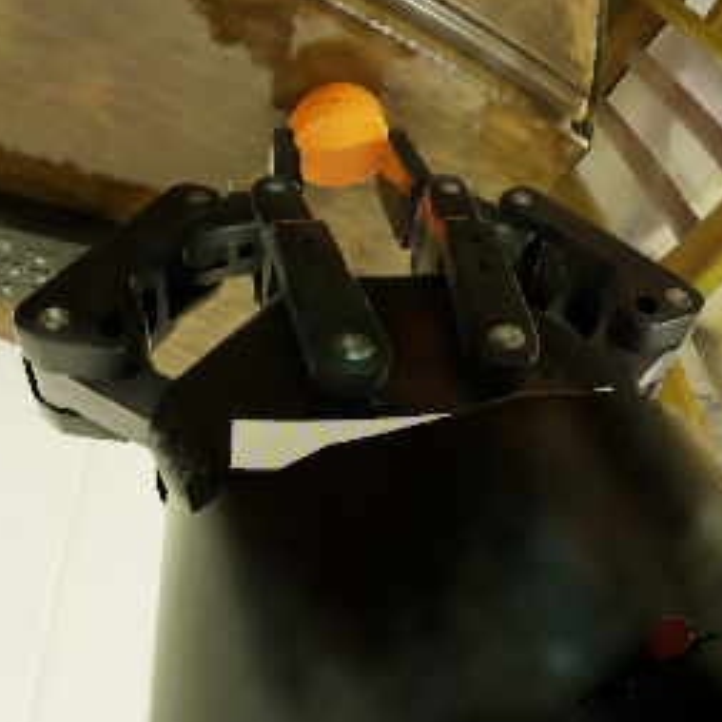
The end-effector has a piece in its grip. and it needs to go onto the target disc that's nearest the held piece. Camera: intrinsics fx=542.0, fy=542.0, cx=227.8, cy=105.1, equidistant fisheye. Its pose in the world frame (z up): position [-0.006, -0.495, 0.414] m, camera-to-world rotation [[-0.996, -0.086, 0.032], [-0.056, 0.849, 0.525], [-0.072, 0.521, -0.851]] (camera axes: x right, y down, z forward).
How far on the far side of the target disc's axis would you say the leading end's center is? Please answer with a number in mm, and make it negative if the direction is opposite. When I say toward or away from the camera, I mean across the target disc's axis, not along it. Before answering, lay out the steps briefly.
Leading end at (337, 138), target disc at (336, 141)
Gap along the axis ≈ 3.4 mm
Pushed straight on, it lands at (336, 132)
Its miss has a component of 9.4 px closer to the camera
Scale that way ≈ 2.51 px/mm
Offset = 9.4 / 2.51 = 3.7 mm
Answer: -3.7

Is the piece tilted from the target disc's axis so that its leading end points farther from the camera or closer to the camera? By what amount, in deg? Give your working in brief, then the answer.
If it were straight, the piece would be seen about 35° from end-on
It's seen about 44° from end-on
Its back end leans 44 - 35 = 9° farther from the camera, so its leading end points closer to the camera
Answer: Closer, 9°

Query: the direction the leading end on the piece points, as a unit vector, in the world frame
[0.03, -0.14, -0.99]

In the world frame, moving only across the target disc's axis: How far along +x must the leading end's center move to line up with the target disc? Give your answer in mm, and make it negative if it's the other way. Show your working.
Move right ≈ -0.5 mm, along [-0.95, -0.30, 0.00]
Move farther from the camera ≈ 3.7 mm, along [-0.30, 0.95, 0.00]
x: -0.5 × -0.95 + 3.7 × -0.3 = -0.6 mm
Answer: -0.6

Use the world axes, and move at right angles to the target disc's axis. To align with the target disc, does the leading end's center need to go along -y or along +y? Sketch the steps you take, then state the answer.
Move right ≈ -0.5 mm, along [-0.95, -0.30, 0.00]
Move farther from the camera ≈ 3.7 mm, along [-0.30, 0.95, 0.00]
y: -0.5 × -0.3 + 3.7 × 0.95 = 3.7 mm
Answer: +y

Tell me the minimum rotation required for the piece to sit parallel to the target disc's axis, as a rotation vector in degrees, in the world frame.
[8, 2, 0]

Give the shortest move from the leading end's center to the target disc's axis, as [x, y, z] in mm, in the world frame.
[-0.7, 3.7, 0.0]

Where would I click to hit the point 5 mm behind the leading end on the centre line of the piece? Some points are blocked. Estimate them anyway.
(339, 149)

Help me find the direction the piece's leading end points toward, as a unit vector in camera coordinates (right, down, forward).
[0.05, -0.64, 0.77]

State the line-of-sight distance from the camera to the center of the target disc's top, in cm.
17.8 cm
